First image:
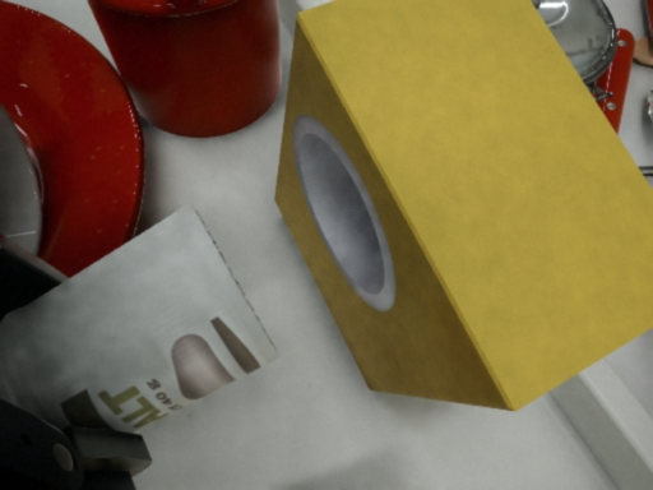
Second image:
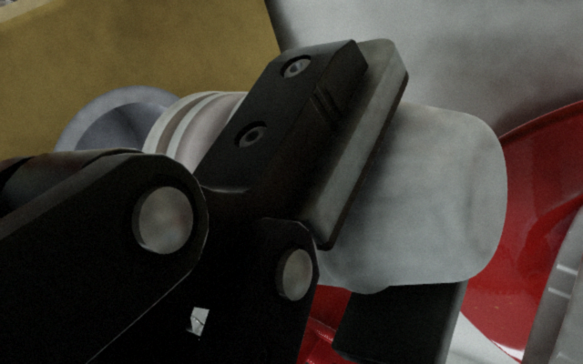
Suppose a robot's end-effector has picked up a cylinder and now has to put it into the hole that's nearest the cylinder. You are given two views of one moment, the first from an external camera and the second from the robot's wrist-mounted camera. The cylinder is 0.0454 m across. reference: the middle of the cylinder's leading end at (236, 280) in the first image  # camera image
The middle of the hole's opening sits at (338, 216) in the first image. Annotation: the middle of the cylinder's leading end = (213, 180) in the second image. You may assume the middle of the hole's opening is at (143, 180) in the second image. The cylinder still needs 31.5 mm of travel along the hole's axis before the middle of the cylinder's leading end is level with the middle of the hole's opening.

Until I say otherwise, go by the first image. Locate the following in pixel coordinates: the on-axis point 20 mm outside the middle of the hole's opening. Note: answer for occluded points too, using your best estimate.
(271, 246)
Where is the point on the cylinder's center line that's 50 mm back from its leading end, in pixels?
(52, 384)
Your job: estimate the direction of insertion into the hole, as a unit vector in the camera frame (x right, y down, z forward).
[0.88, -0.41, 0.24]
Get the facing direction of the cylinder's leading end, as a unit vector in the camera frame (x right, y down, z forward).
[0.85, -0.49, 0.18]
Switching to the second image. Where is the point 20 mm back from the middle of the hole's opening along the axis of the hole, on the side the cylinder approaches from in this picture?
(184, 191)
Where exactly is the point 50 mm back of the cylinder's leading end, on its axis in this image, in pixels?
(385, 192)
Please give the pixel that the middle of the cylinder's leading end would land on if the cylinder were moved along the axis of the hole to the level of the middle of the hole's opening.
(145, 165)
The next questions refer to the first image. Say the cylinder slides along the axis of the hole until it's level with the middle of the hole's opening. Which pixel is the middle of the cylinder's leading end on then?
(342, 231)
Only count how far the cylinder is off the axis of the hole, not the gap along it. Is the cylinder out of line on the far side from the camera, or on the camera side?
On the far side from the camera, 2.1 mm.
